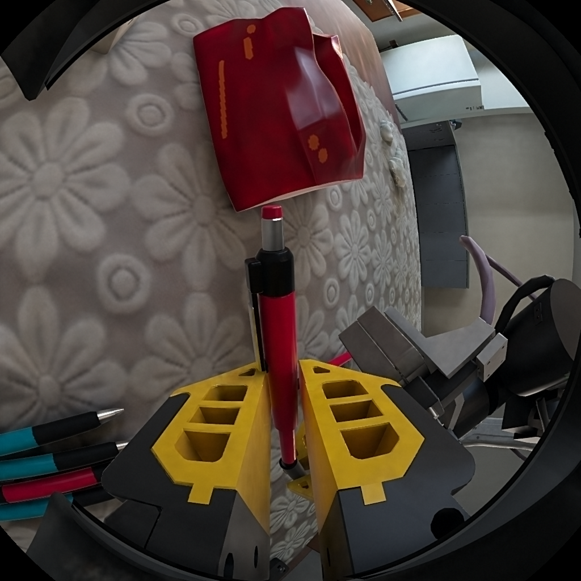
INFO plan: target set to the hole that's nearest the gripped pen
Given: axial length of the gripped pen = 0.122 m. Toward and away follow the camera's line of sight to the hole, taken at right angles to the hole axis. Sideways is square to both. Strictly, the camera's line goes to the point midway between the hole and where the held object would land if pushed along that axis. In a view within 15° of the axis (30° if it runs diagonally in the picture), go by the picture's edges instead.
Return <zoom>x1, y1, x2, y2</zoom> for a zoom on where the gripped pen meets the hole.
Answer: <zoom>240, 410, 340, 510</zoom>
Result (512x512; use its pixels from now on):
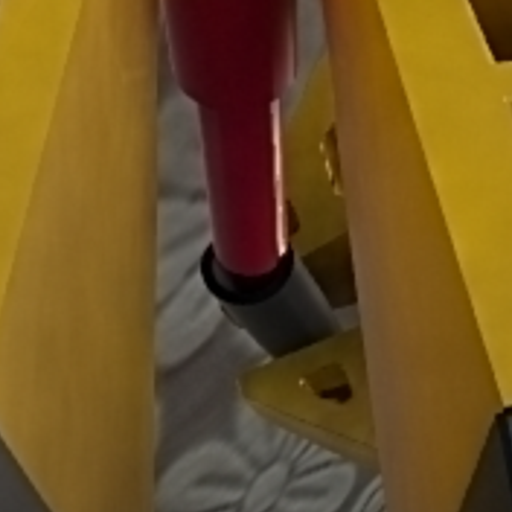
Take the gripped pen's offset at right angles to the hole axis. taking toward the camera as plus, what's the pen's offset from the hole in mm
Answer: +3.2 mm
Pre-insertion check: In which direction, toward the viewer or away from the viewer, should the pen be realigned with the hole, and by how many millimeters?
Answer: Away from the viewer, 3.2 mm
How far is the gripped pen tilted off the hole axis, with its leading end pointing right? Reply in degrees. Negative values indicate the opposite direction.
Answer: -13
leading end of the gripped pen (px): (250, 244)
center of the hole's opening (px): (246, 263)
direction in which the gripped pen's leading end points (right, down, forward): [0.03, 0.90, 0.43]
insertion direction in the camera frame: [0.23, 0.83, 0.50]
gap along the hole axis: 10.5 mm
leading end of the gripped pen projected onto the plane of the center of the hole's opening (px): (273, 276)
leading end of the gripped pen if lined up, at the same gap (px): (222, 231)
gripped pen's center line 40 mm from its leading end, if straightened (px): (131, 72)
